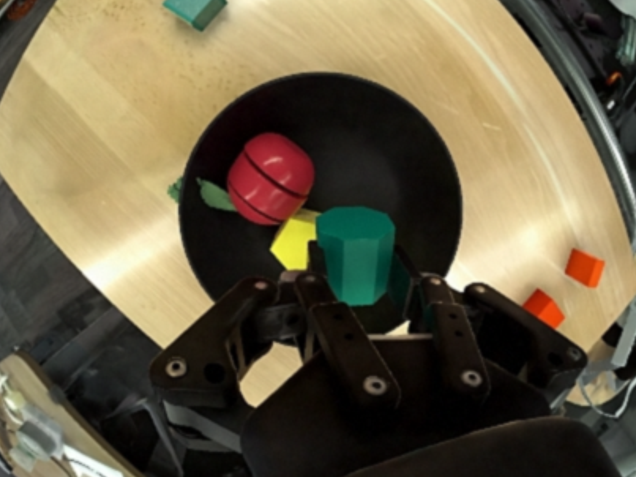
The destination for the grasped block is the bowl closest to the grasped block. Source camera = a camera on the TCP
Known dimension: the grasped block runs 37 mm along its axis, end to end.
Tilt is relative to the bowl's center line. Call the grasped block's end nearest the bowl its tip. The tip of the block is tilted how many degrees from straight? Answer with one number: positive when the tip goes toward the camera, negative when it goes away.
+12°
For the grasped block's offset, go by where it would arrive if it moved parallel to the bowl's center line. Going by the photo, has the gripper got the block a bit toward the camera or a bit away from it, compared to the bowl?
A bit away from the camera, 9.3 mm.
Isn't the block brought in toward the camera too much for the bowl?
No
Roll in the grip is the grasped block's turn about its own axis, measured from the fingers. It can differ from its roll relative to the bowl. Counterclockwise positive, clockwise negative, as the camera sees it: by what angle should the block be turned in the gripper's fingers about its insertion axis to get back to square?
-5°
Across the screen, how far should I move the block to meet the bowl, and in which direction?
12.8 mm to the left
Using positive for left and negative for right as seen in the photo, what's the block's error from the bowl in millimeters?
-12.8 mm
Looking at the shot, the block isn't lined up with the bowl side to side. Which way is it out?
Right
